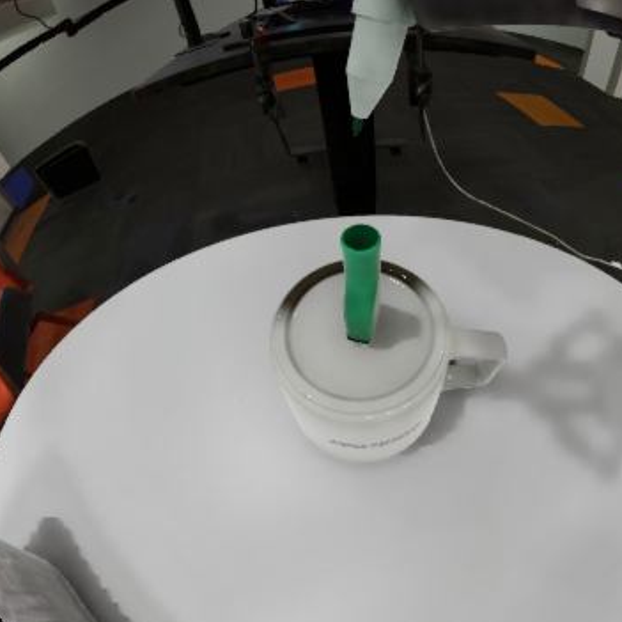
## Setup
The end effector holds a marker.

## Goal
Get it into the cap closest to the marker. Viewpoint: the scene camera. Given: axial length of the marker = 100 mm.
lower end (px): (354, 137)
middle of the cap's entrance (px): (360, 237)
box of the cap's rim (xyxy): [343, 224, 378, 250]
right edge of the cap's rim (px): (378, 236)
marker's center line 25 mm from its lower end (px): (383, 17)
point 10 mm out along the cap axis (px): (358, 208)
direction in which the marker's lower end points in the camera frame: [-0.15, 0.50, 0.85]
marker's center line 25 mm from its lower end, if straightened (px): (343, 14)
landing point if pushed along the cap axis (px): (361, 237)

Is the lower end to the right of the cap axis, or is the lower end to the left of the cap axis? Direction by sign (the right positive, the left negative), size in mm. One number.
0

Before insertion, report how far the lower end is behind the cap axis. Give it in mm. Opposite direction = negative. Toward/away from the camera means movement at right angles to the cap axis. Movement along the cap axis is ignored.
0
